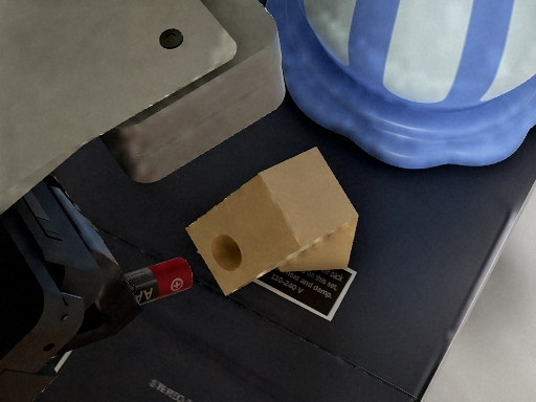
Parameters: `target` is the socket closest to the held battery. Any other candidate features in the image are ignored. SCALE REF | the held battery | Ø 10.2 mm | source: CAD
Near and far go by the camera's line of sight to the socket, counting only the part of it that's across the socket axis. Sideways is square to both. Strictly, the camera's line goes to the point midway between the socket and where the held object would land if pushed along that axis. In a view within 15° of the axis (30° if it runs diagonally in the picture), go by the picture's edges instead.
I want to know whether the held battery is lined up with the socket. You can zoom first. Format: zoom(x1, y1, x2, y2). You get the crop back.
zoom(100, 160, 250, 310)
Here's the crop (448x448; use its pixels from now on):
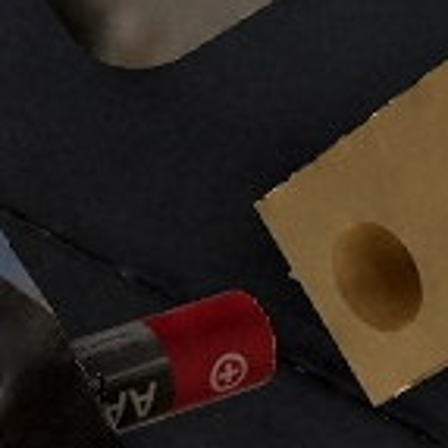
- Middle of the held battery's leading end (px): (260, 333)
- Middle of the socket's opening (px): (376, 277)
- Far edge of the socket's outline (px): (341, 295)
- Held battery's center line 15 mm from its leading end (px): (137, 373)
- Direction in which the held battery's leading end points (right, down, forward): [0.79, -0.24, 0.56]
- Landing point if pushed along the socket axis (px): (377, 271)
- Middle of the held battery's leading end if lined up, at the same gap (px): (260, 338)
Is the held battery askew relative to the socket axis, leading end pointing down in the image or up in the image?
Down
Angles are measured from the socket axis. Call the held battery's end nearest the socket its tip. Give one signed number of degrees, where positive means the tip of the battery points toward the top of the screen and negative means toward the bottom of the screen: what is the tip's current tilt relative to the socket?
-8
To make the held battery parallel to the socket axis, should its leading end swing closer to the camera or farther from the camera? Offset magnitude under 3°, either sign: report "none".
Farther
